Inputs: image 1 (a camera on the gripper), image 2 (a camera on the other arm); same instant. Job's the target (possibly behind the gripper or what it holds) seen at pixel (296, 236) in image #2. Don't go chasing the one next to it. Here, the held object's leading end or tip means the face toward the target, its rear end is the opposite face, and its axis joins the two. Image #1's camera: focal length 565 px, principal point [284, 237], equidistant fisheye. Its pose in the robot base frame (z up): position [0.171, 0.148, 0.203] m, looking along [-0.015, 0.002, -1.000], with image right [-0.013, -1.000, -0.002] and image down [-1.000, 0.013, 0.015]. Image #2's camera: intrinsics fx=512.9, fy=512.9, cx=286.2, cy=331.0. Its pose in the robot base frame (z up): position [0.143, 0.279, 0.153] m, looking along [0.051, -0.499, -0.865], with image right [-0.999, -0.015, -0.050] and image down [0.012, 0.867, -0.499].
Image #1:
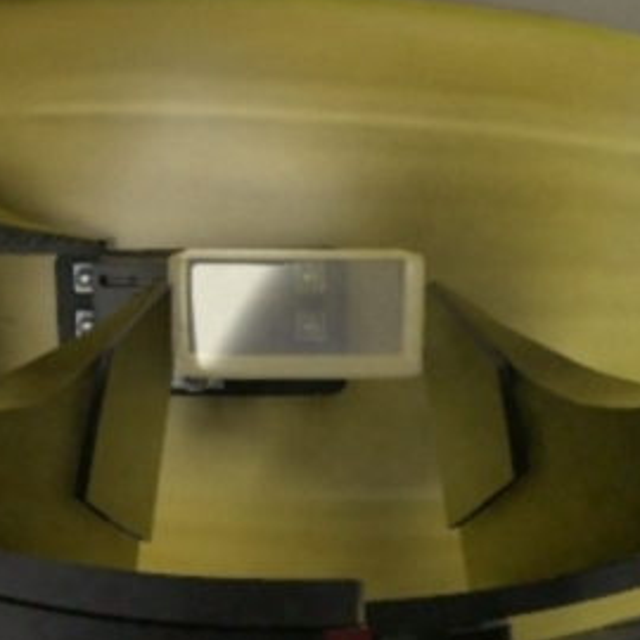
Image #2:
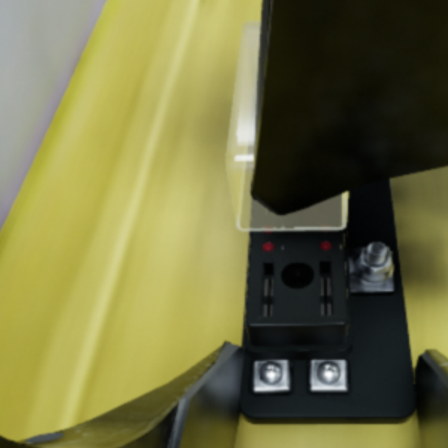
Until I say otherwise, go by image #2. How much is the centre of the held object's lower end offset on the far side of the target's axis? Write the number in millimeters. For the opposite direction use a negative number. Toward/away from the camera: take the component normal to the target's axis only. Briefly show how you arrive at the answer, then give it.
Image #2: leading end at [293, 151], target at [296, 236]
Image #1: leading end at [295, 304], target at [186, 308]
Let g be the gap along the axis, d the offset away from image #2's camera, and s the offset to the right in image #2
s ≈ 0.3 mm
In image #2 it looks 27.1 mm out along the axis: 0.65 g + 0.76 d = 27.1
In image #1 it looks -25.4 mm out along the axis: 0.22 g - 0.79 d + 0.57 s = -25.4
Solving: g = 2.9 mm, d = 33.2 mm
So: 33.2

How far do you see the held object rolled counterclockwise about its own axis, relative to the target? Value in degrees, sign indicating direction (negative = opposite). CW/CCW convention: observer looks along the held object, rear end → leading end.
-1
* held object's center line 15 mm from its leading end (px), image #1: [296, 312]
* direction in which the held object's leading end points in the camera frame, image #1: [0.01, -0.02, 1.00]
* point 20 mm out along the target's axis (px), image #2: [294, 186]
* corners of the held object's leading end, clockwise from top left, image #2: [250, 87], [341, 85], [346, 230], [235, 231]
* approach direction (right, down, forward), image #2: [0.05, 0.50, 0.87]
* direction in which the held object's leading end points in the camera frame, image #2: [0.05, 0.49, 0.87]
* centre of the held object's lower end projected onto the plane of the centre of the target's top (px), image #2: [293, 158]
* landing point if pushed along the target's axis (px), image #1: [295, 303]
